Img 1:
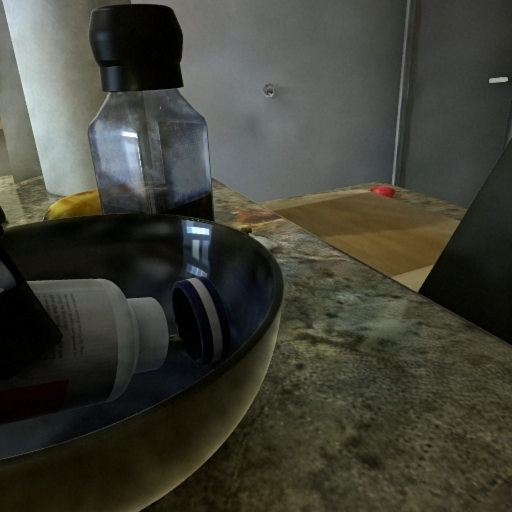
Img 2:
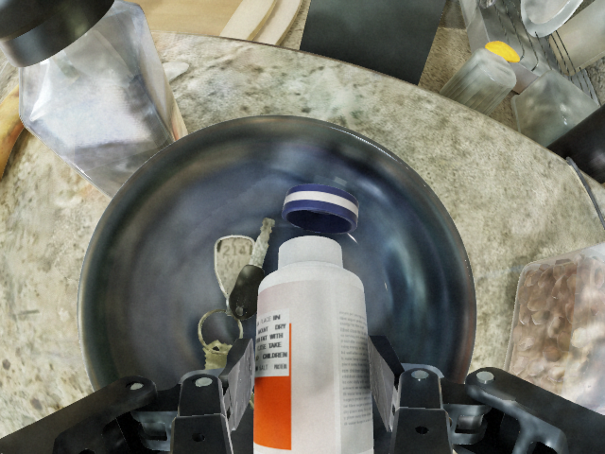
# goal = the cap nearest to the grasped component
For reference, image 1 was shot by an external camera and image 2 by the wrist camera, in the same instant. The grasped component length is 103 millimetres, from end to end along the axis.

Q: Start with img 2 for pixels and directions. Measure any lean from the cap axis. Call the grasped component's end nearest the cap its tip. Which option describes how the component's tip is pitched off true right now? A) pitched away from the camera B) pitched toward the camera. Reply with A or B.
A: A
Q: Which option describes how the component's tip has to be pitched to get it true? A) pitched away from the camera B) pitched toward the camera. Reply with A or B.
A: B
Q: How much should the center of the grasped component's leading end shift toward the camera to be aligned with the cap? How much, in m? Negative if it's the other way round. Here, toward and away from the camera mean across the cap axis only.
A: -0.0003
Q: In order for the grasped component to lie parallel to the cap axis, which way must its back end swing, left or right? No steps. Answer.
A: left
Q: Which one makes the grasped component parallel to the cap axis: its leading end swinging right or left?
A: right
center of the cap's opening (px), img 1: (186, 324)
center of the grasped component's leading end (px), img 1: (150, 333)
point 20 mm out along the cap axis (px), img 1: (143, 338)
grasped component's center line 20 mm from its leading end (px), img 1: (106, 338)
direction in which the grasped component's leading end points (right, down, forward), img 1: [0.77, -0.01, 0.64]
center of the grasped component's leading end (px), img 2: (310, 251)
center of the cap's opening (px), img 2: (318, 222)
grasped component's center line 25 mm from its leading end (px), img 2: (311, 298)
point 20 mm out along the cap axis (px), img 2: (312, 260)
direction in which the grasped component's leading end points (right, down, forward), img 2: [-0.01, -0.85, 0.53]
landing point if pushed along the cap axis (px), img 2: (315, 221)
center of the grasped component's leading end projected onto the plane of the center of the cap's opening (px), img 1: (184, 322)
